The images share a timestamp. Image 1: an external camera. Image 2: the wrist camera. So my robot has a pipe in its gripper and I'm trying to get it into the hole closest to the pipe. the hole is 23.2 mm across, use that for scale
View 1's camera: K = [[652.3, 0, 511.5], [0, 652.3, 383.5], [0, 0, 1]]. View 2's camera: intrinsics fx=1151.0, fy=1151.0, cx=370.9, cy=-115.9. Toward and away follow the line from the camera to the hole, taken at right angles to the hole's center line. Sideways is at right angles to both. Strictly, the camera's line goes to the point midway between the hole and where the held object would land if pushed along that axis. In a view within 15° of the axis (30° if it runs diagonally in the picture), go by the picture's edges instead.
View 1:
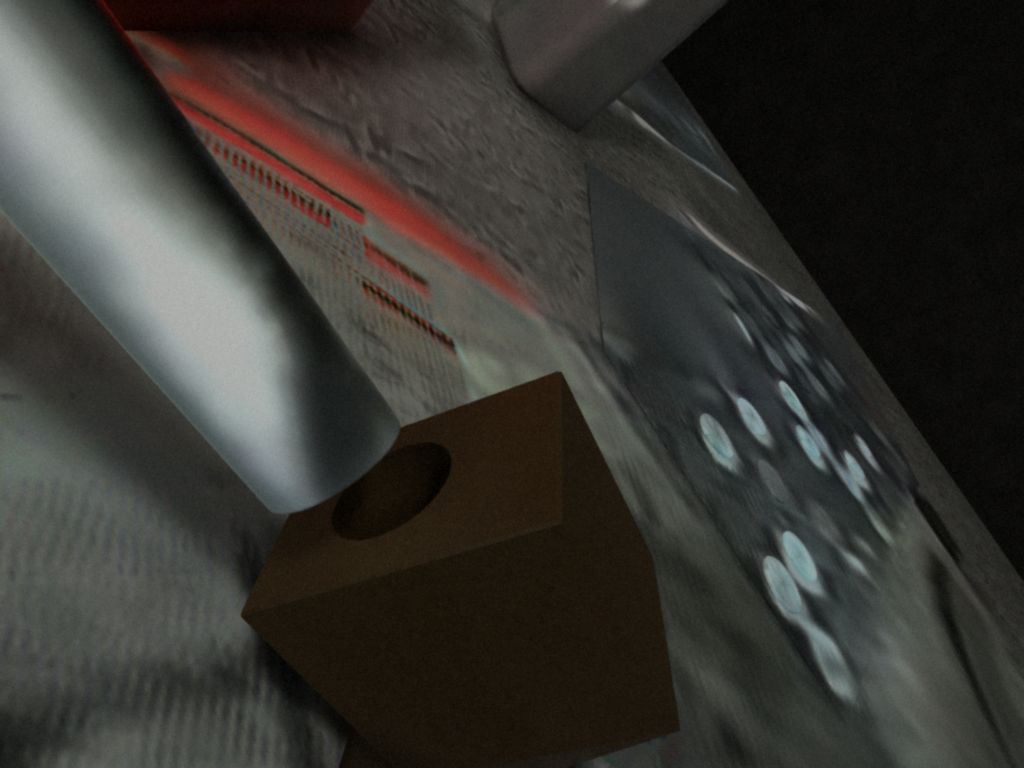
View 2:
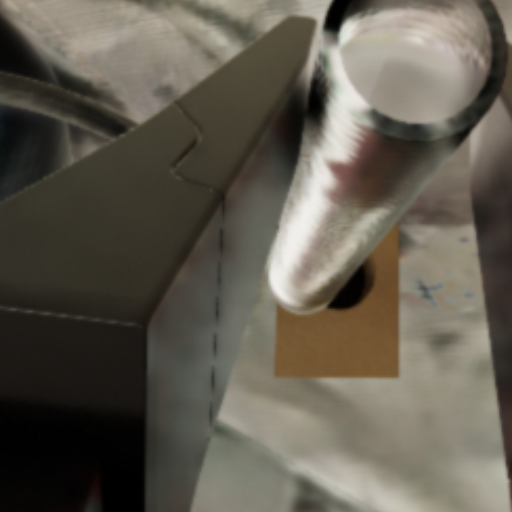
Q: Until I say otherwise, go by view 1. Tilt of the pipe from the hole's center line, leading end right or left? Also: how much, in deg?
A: 1° right

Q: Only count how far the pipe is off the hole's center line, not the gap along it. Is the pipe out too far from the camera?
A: No

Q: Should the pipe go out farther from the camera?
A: Yes

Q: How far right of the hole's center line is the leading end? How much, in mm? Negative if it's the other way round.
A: -4

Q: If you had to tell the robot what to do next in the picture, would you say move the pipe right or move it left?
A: I'd say move it right.

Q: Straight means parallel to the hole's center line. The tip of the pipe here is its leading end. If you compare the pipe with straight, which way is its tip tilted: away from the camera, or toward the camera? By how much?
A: Toward the camera, 2 degrees

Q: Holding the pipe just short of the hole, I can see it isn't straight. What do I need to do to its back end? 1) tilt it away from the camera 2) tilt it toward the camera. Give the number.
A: 2

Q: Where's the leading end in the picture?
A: (337, 465)

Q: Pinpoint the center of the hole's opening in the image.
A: (391, 488)

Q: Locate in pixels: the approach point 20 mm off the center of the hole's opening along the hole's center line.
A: (326, 398)

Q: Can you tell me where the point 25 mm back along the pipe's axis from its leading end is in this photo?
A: (225, 324)

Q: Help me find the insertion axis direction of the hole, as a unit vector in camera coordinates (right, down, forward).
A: [0.42, 0.78, 0.47]

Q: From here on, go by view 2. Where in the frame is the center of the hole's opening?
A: (339, 271)

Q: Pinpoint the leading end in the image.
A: (304, 276)

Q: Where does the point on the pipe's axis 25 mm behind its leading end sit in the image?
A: (308, 267)

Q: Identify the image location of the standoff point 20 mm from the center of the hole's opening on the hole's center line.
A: (343, 266)

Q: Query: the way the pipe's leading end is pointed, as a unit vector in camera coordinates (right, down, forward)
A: [-0.10, 0.41, 0.90]

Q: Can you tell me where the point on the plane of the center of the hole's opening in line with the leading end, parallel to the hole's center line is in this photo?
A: (302, 279)

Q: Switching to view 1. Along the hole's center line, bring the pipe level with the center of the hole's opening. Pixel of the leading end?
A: (390, 534)

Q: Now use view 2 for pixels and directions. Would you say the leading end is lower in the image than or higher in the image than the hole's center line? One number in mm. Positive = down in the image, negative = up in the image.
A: 3

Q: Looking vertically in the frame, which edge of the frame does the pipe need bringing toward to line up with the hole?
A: The top edge

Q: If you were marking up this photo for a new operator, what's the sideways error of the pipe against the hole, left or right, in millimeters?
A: Left, 12 mm

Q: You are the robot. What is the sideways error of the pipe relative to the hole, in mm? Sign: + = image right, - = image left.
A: -12 mm
